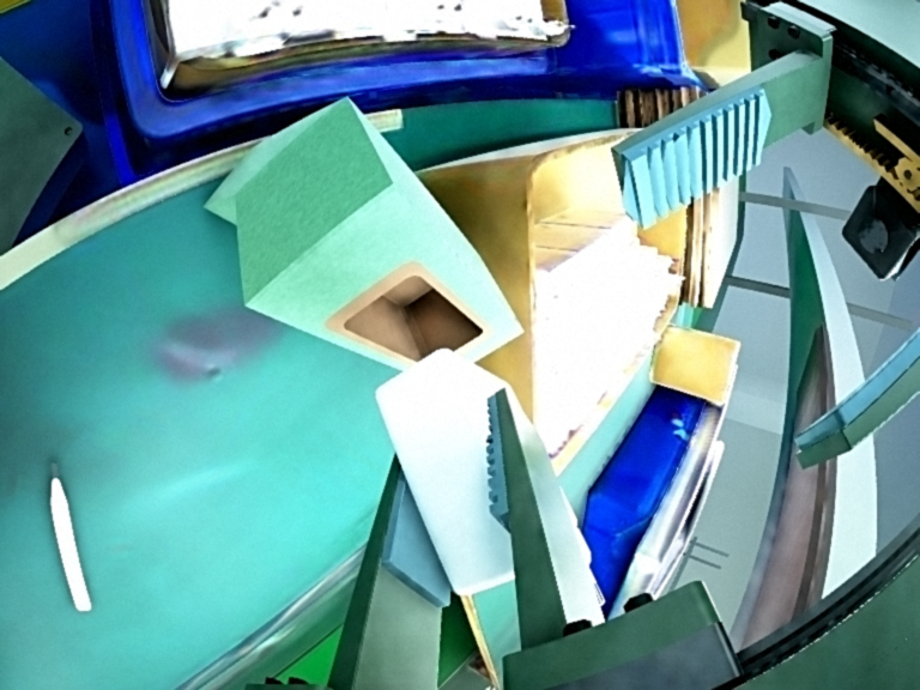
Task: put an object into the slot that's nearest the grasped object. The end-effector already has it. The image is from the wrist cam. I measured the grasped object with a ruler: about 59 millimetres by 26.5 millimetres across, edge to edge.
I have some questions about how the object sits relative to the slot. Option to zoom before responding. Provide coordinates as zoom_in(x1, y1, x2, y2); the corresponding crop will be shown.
zoom_in(190, 160, 560, 530)
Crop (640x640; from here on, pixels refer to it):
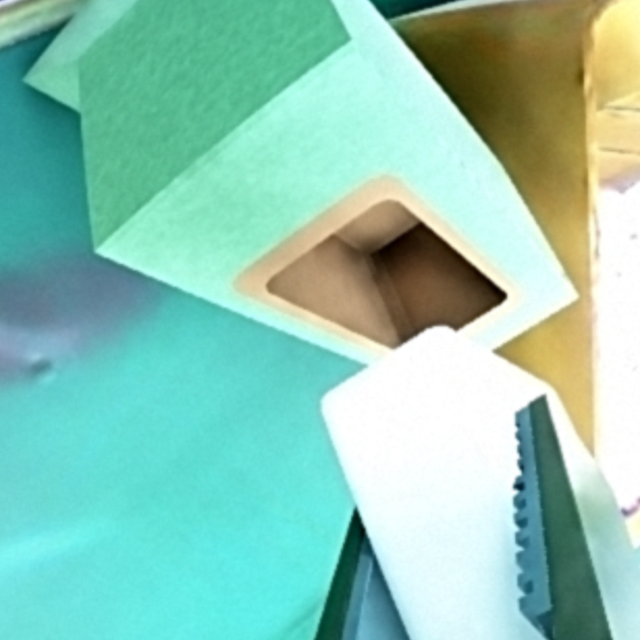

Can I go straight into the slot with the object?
Not yet. Shift the object 3 mm away from the viewer. Then guide it straight in.

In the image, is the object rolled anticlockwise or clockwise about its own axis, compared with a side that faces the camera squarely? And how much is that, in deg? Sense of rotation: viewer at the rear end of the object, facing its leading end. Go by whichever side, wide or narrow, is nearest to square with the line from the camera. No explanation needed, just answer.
19° anticlockwise
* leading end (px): (449, 387)
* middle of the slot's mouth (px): (403, 293)
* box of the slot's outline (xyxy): [257, 193, 511, 359]
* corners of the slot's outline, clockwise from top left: (257, 287), (389, 193), (511, 297), (412, 359)
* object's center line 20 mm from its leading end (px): (490, 479)
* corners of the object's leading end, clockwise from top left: (314, 394), (436, 316), (548, 382), (458, 434)
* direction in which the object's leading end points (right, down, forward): [-0.39, -0.82, 0.42]
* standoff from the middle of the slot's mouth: 25 mm
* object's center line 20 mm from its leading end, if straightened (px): (491, 479)
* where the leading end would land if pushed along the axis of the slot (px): (403, 285)
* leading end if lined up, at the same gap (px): (448, 393)
